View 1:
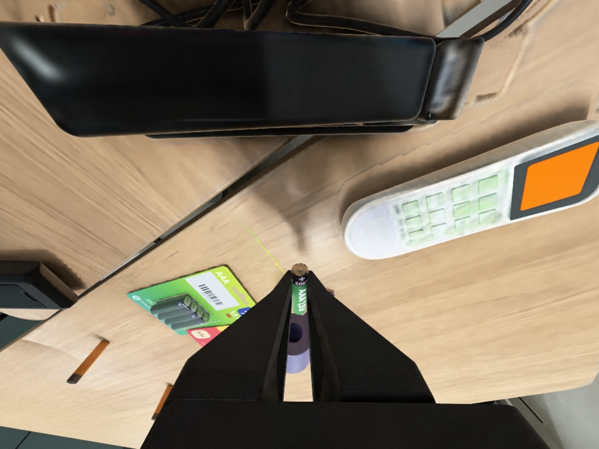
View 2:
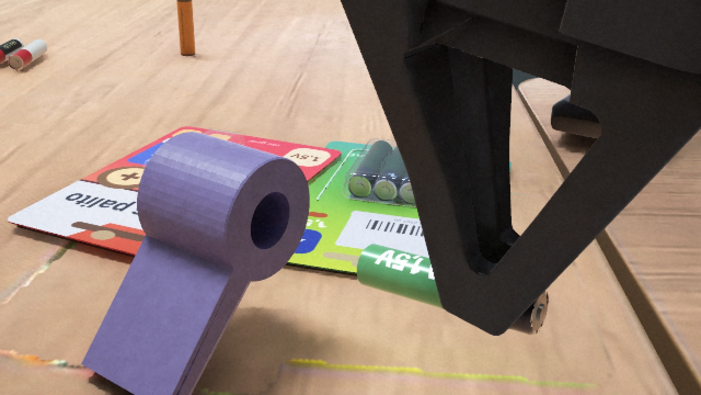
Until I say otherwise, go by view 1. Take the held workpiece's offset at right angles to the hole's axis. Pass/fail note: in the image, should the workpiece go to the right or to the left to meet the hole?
To the left
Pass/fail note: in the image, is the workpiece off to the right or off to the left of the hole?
Off to the right
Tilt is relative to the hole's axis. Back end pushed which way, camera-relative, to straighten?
Away from the camera.
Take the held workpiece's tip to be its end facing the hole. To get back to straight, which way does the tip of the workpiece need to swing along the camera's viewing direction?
Toward the camera
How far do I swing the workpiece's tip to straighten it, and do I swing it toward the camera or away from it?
4°, toward the camera
